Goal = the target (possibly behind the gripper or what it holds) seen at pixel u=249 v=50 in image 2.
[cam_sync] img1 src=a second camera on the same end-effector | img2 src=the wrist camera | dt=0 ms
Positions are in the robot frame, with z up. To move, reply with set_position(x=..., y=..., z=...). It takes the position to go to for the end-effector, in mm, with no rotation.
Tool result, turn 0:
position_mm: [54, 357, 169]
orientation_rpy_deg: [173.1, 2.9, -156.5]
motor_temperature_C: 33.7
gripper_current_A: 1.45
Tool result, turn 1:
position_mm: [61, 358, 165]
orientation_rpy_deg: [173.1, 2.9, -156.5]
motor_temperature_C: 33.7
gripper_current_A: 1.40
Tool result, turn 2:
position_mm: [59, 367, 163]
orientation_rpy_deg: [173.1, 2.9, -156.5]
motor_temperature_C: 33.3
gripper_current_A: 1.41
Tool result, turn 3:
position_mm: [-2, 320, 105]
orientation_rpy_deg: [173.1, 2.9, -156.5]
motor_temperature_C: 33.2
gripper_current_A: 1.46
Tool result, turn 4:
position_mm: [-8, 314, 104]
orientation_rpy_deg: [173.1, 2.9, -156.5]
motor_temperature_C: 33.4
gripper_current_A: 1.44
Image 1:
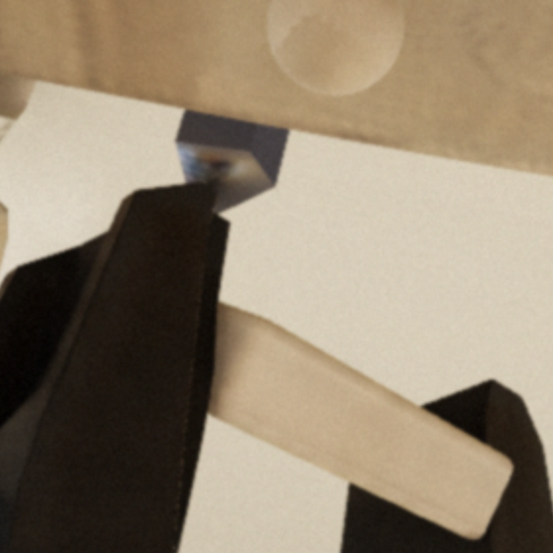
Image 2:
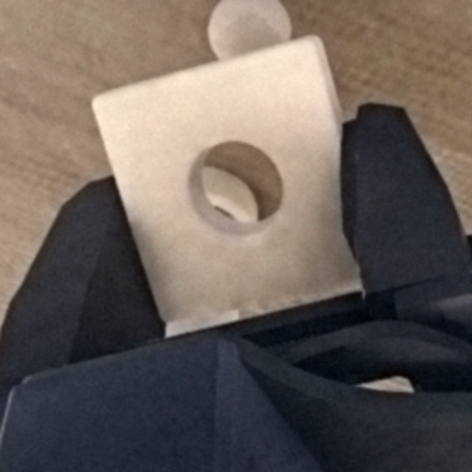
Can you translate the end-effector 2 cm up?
set_position(x=-8, y=314, z=124)
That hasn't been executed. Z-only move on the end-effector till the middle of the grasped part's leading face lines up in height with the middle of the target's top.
set_position(x=-8, y=314, z=60)
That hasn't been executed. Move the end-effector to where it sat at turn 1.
set_position(x=61, y=358, z=165)
